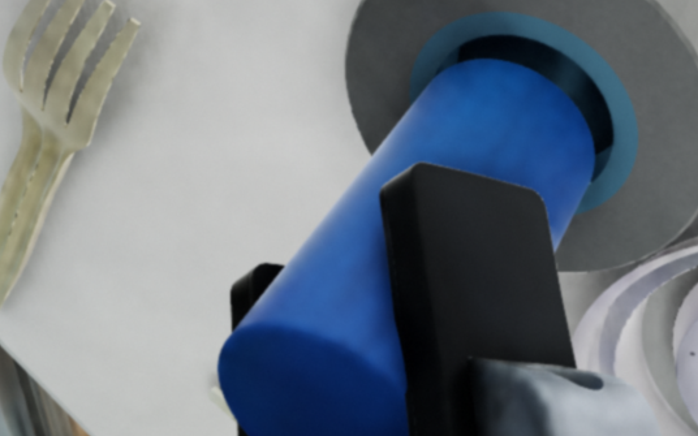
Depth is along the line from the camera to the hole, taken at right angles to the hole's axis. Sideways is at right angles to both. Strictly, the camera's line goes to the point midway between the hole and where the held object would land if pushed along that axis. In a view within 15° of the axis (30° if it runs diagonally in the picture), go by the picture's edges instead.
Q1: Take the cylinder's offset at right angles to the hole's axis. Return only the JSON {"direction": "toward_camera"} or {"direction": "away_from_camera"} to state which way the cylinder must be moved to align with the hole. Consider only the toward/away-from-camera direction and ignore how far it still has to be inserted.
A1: {"direction": "toward_camera"}
